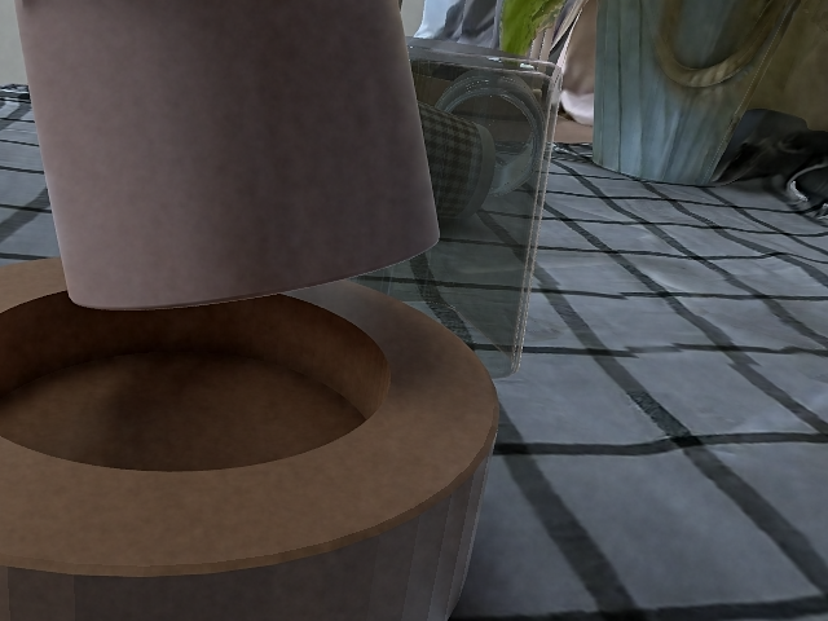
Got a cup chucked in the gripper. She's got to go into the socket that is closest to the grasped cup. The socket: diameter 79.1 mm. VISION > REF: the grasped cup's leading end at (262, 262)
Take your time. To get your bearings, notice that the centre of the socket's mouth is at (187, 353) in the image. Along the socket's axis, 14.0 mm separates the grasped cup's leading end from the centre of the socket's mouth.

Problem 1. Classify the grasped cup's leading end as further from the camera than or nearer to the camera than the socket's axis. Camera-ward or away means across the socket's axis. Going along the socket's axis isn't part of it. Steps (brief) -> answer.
Lower end at (262, 262), socket at (187, 353)
Gap along the axis ≈ 14.0 mm
Pushed straight in, it lands at (257, 323)
Its miss has a component of 33.2 px further from the camera
Scale that way ≈ 2.06 px/mm
Offset = 33.2 / 2.06 = 16.1 mm
Final answer: Further
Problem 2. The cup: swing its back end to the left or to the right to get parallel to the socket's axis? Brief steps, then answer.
Lower end at (262, 262)
30 mm back along its center line: (235, 116)
If it were straight, that would be at (273, 117)
The difference has a component of 37.3 px to the left
At about 5.19 px/mm, that's 37.3 / 5.19 = 7.2 mm
Its back end leans asin(7.2 / 30) = 14° that way, so its lower end points to the right
Final answer: Right
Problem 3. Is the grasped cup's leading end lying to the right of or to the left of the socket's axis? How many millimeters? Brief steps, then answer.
Lower end at (262, 262), socket at (187, 353)
Gap along the axis ≈ 14.0 mm
Pushed straight in, it lands at (257, 323)
Its miss has a component of 68.4 px to the right
Scale that way ≈ 5.03 px/mm
Offset = 68.4 / 5.03 = 13.6 mm
Final answer: Right, 13.6 mm
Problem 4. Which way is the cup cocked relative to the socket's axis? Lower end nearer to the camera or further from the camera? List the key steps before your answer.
If it were straight, the cup would be seen about 71° from end-on
It's seen about 81° from end-on
Its back end leans 81 - 71 = 10° further from the camera, so its lower end points nearer to the camera
Final answer: Nearer
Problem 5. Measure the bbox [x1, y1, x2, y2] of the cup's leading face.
[70, 228, 439, 311]
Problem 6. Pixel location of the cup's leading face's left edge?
(73, 294)
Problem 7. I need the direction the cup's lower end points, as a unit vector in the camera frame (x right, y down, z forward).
[0.13, 0.96, 0.24]
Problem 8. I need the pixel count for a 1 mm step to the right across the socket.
5.4
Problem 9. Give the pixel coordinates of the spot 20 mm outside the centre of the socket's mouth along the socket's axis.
(190, 255)
